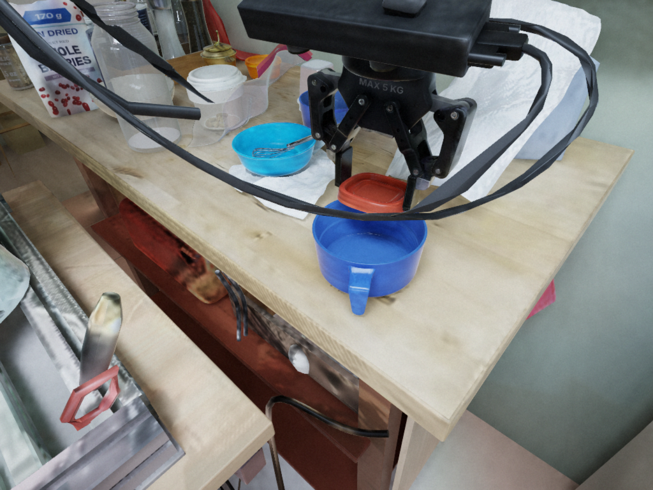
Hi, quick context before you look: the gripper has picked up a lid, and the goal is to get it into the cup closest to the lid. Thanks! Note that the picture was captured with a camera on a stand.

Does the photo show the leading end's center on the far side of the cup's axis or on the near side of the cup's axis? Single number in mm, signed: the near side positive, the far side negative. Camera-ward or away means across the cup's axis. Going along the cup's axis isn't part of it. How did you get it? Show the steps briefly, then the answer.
Leading end at (376, 198), cup at (369, 225)
Gap along the axis ≈ 9.1 mm
Pushed straight in, it lands at (375, 206)
Its miss has a component of 19.4 px to the far side
Scale that way ≈ 0.6 px/mm
Offset = 19.4 / 0.6 = 32.3 mm
So: -32.3
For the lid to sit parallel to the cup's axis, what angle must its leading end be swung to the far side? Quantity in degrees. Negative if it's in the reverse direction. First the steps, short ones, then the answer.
Leading end at (376, 198)
10 mm back along its center line: (377, 189)
If it were straight, that would be at (376, 189)
The difference has a component of 0.7 px to the far side
At about 0.55 px/mm, that's 0.7 / 0.55 = 1.3 mm
Its back end leans asin(1.3 / 10) = 7° that way, so its leading end points to the near side
So: 7
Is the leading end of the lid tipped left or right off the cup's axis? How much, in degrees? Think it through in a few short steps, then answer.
Leading end at (376, 198)
10 mm back along its center line: (377, 189)
If it were straight, that would be at (376, 189)
The difference has a component of 0.9 px right
At about 1.04 px/mm, that's 0.9 / 1.04 = 0.9 mm
Its back end leans asin(0.9 / 10) = 5° that way, so its leading end points left
So: 5° left
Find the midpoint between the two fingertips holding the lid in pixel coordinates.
(374, 200)
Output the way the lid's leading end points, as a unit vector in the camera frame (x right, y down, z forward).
[-0.07, 0.83, 0.56]
